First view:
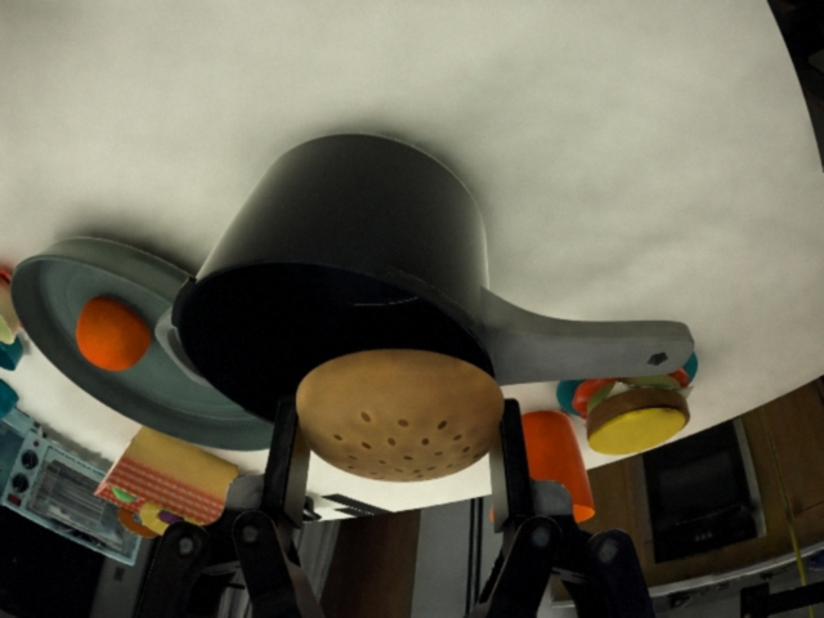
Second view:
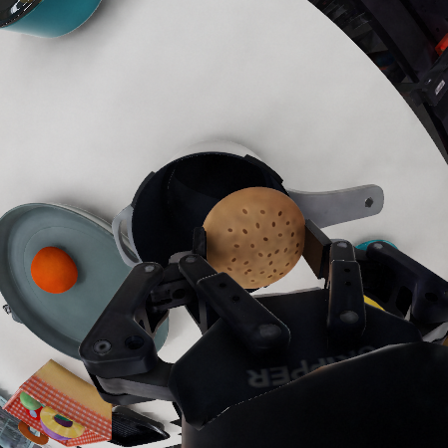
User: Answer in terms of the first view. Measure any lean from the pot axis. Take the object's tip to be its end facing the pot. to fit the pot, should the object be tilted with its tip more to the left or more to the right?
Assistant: right

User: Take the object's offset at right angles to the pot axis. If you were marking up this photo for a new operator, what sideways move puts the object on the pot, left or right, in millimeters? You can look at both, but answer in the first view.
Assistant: Left, 25 mm

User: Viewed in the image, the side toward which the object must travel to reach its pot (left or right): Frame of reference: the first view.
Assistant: Left

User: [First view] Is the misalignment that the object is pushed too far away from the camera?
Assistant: No

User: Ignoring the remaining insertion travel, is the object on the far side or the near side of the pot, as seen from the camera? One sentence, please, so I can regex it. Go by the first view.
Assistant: It is on the near side.

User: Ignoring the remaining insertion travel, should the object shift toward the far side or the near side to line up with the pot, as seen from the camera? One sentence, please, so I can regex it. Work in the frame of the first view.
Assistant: It should shift toward the far side.
